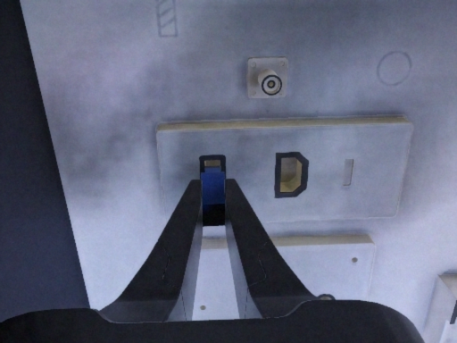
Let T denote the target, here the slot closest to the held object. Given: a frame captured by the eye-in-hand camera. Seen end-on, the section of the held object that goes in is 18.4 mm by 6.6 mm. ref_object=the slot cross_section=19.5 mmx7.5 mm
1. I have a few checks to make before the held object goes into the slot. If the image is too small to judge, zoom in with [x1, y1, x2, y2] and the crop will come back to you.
[150, 120, 270, 240]
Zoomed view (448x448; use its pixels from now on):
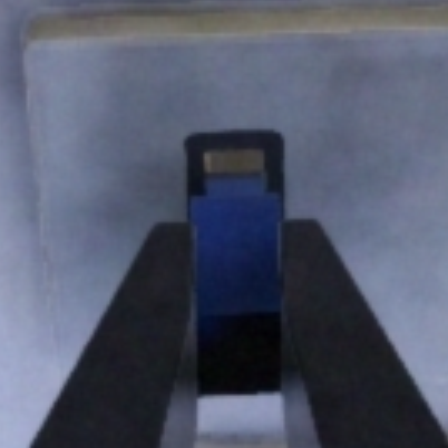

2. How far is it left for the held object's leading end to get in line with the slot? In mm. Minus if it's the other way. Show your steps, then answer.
Leading end at [238, 242], slot at [237, 220]
Gap along the axis ≈ 11.9 mm
Pushed straight in, it lands at [238, 200]
Its miss has a component of 1.5 px right
Scale that way ≈ 7.93 px/mm
Offset = 1.5 / 7.93 = 0.2 mm
Answer: +0.2

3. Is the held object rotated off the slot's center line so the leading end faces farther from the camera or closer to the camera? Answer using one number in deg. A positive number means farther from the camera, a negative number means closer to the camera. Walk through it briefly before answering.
Leading end at [238, 242]
20 mm back along its center line: [240, 326]
If it were straight, that would be at [237, 326]
The difference has a component of 0.5 px farther from the camera
At about 8.21 px/mm, that's 0.5 / 8.21 = 0.1 mm
Its back end leans asin(0.1 / 20) = 0° that way
Answer: 0

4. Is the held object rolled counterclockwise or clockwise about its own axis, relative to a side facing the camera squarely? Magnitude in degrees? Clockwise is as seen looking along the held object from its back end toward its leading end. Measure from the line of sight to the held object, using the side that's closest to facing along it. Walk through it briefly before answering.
Across its leading end, its midline runs from [210, 243] to [266, 240]
Square to the camera, that would run from [210, 242] to [266, 241]
So it's rolled about 2° counterclockwise
Answer: 2° counterclockwise

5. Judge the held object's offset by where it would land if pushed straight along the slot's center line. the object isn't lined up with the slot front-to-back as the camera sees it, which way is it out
forward, toward the camera

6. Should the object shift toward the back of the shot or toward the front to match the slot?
Toward the back

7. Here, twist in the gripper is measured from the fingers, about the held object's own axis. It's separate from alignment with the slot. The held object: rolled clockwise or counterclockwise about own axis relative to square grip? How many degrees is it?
2° counterclockwise

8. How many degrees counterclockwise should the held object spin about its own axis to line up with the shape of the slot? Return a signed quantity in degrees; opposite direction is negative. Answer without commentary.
-1
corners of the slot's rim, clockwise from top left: [203, 150], [264, 148], [269, 286], [211, 288]
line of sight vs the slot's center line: 26°
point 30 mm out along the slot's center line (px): [236, 340]
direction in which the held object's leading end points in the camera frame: [-0.05, -0.42, 0.91]
